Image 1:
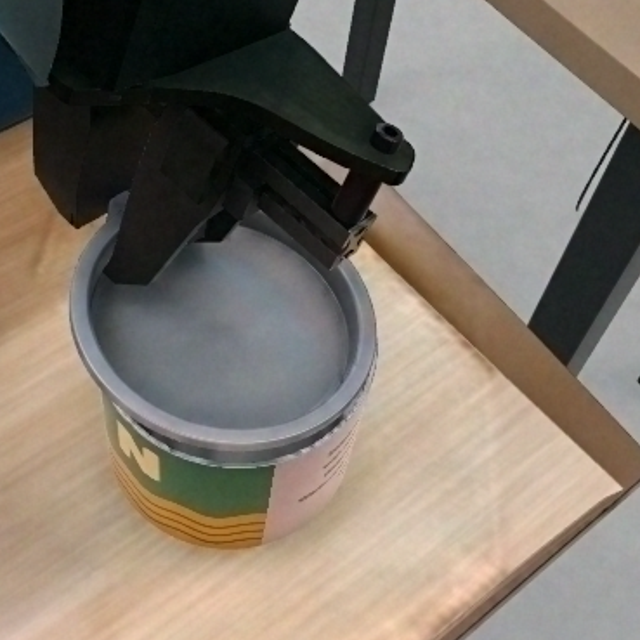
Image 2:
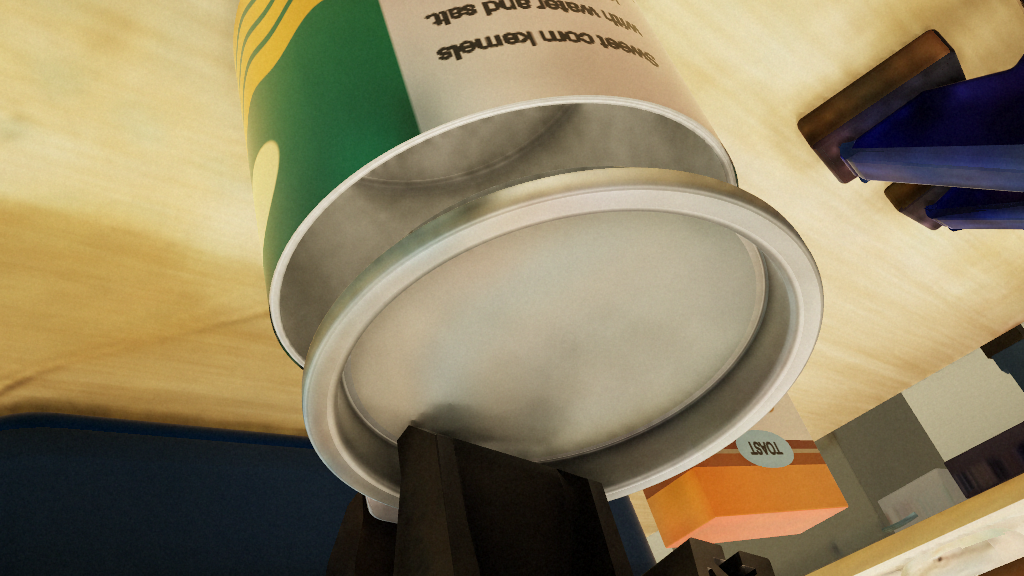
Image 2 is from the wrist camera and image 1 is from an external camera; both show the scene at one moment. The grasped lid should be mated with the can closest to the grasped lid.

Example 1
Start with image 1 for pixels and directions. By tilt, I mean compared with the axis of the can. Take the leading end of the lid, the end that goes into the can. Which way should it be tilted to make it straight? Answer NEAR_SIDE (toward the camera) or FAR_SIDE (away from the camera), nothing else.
FAR_SIDE
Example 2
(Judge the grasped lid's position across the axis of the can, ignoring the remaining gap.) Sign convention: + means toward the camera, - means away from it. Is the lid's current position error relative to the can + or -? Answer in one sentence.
The error is +.
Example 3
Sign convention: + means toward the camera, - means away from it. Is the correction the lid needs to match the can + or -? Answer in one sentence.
The correction is -.
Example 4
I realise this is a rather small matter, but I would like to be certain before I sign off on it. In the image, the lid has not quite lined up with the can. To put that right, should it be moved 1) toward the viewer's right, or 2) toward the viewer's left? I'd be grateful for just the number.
1
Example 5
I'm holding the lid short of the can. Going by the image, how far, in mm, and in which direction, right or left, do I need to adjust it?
4 mm, right
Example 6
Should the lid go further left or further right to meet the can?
right
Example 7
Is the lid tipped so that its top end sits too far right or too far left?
right
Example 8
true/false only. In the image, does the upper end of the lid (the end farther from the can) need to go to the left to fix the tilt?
true
